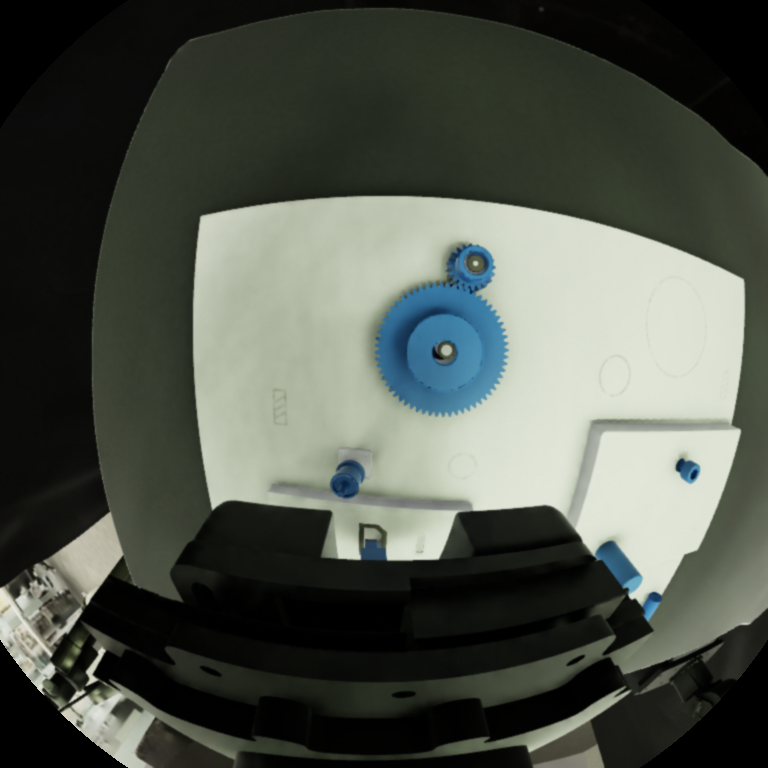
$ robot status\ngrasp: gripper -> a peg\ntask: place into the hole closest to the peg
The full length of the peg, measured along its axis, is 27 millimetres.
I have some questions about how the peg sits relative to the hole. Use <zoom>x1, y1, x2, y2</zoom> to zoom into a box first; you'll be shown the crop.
<zoom>330, 480, 430, 580</zoom>
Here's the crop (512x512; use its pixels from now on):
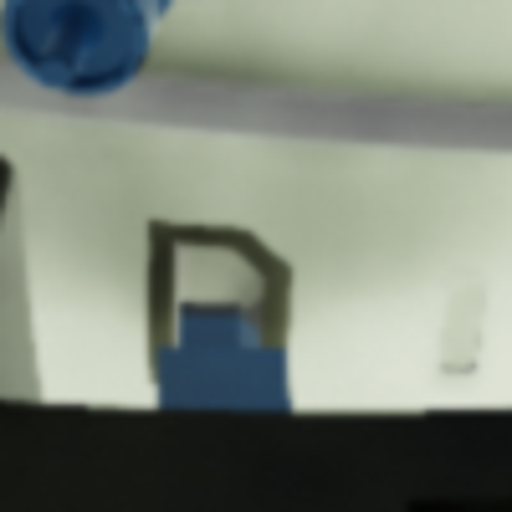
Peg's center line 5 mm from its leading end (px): (218, 394)
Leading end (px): (217, 364)
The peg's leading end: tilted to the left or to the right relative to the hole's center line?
Left
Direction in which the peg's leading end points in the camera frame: [-0.04, -0.15, 0.99]
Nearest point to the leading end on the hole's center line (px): (202, 385)
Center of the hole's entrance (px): (217, 312)
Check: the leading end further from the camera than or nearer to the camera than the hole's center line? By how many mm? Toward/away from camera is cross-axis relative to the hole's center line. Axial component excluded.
Nearer, 3.4 mm
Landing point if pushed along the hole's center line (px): (232, 291)
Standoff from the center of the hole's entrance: 13.0 mm
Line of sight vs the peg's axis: 39°
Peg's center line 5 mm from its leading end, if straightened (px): (211, 395)
